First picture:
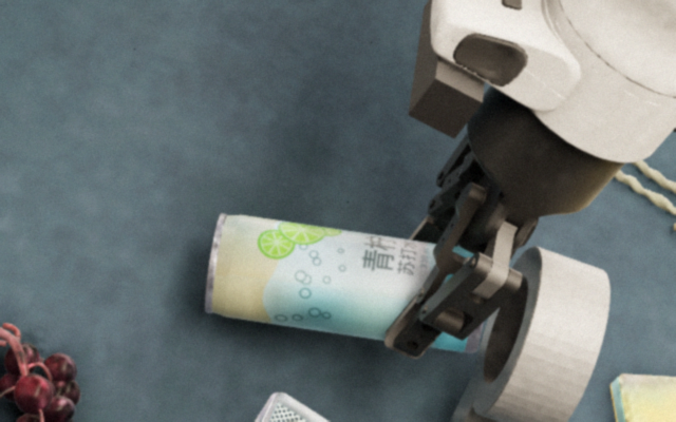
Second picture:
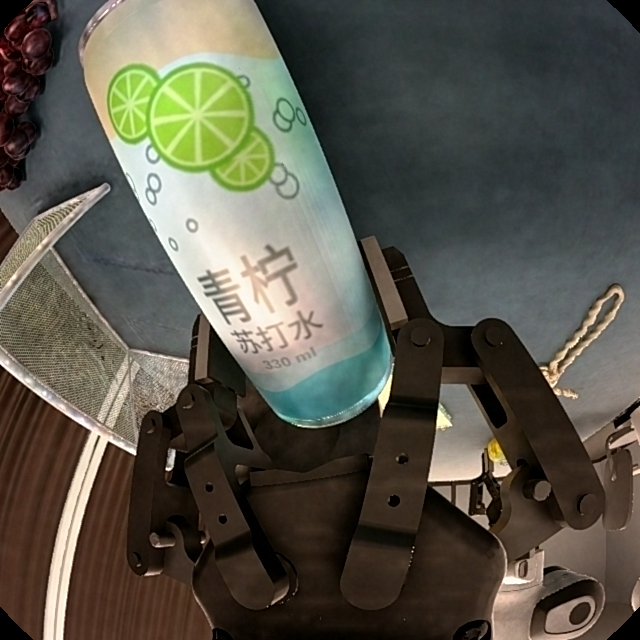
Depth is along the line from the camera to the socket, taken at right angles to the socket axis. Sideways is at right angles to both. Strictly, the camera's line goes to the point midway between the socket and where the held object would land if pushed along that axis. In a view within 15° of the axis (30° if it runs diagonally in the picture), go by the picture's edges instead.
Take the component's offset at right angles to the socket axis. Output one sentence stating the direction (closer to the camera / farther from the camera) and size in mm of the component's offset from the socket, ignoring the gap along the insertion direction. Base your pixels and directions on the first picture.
The component is 30 mm farther from the camera.
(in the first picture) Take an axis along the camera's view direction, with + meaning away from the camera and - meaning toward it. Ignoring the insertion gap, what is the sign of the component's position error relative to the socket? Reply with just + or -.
+
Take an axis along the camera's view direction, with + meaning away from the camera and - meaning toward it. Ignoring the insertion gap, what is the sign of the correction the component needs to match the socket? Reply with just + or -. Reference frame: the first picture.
-
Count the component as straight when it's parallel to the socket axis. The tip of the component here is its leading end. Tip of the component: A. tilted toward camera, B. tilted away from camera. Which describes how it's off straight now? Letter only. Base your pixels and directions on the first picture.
A
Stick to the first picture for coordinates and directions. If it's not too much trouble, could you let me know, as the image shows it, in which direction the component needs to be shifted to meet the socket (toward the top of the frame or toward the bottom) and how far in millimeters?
Toward the bottom of the frame, 9 mm
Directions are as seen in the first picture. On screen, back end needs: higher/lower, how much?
Higher, 11°
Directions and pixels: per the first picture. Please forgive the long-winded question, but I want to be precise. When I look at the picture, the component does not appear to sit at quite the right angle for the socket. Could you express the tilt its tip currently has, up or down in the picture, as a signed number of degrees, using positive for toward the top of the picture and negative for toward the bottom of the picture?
+11°
